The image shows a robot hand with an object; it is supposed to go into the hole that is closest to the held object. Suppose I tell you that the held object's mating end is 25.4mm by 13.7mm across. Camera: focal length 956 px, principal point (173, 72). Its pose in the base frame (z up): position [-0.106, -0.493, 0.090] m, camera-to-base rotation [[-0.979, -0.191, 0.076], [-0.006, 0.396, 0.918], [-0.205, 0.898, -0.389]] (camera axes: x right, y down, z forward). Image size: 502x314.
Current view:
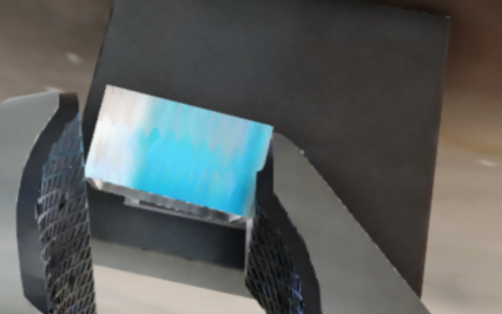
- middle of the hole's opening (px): (214, 177)
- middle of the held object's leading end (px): (173, 167)
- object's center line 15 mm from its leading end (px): (175, 158)
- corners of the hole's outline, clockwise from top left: (149, 122), (297, 152), (283, 234), (130, 202)
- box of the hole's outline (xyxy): [130, 122, 297, 234]
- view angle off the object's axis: 6 degrees
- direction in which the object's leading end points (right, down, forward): [-0.01, 0.19, 0.98]
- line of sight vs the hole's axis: 17 degrees
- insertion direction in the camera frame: [-0.01, 0.40, 0.92]
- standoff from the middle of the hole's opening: 2.7 mm
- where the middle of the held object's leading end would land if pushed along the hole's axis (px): (173, 172)
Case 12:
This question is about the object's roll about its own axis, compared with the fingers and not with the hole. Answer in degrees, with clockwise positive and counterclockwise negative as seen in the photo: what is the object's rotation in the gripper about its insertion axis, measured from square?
+16°
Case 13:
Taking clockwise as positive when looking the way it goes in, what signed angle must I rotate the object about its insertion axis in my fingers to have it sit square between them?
-16°
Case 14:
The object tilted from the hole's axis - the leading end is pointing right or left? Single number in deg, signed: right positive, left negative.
-2
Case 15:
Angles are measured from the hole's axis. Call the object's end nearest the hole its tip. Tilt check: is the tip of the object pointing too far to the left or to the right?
left
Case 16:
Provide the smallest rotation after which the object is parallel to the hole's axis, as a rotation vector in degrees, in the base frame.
[12, 0, 3]
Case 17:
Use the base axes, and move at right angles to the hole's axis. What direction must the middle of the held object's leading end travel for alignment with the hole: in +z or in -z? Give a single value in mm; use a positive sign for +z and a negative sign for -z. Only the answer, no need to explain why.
-0.6
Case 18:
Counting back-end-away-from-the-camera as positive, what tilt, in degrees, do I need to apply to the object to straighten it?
12 degrees
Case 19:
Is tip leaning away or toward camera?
away
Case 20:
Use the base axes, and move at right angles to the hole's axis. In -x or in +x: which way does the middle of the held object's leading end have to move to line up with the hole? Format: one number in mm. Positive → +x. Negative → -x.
-7.2
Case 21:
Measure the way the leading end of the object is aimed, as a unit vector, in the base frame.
[0.05, 0.98, -0.21]
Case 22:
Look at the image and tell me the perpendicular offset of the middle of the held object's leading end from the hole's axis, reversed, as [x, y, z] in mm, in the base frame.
[-7.2, 0.0, -0.6]
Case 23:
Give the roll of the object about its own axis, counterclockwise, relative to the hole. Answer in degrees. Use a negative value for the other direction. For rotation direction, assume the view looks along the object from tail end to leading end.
-2
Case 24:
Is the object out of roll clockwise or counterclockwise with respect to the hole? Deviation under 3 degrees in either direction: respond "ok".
ok
